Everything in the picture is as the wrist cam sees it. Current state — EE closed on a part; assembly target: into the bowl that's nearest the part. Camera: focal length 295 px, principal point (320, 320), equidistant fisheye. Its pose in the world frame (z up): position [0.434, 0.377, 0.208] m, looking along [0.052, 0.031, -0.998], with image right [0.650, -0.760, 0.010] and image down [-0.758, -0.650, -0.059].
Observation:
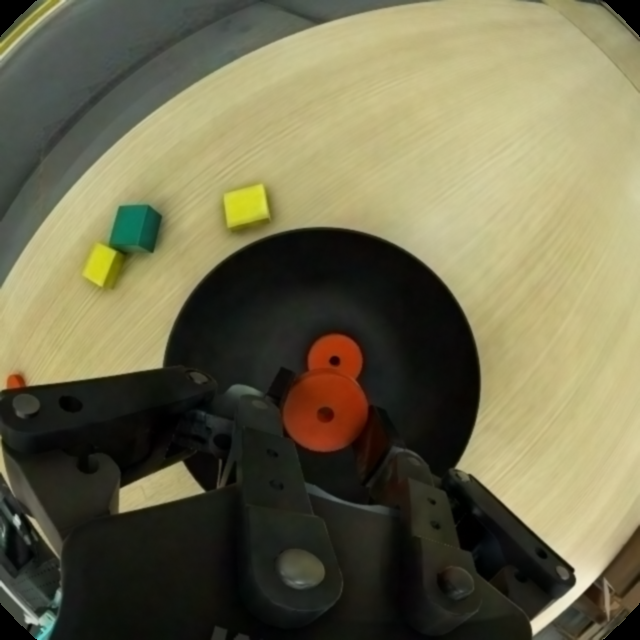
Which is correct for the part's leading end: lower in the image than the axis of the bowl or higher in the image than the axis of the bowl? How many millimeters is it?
lower, 1.5 mm
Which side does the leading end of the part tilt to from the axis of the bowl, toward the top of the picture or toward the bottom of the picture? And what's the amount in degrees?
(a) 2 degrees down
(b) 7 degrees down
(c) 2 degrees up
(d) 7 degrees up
d
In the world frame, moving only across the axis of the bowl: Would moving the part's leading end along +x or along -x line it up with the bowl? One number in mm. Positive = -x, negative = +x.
-0.7
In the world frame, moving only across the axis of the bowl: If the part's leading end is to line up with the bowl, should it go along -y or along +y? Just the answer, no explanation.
+y
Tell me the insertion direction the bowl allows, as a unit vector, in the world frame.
[0.00, 0.00, -1.00]
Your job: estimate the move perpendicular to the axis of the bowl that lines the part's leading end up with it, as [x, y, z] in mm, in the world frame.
[0.7, 1.5, 0.0]
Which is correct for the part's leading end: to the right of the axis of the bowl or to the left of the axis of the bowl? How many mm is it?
right, 0.7 mm
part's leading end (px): (324, 406)
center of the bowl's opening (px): (322, 399)
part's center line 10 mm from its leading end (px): (325, 414)
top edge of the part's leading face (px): (324, 367)
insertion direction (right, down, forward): [-0.01, 0.06, 1.00]
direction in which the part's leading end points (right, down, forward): [-0.02, -0.06, 1.00]
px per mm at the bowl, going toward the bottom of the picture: 2.0
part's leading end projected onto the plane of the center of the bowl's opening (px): (324, 402)
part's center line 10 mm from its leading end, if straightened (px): (325, 411)
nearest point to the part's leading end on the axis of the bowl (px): (323, 403)
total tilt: 7 degrees
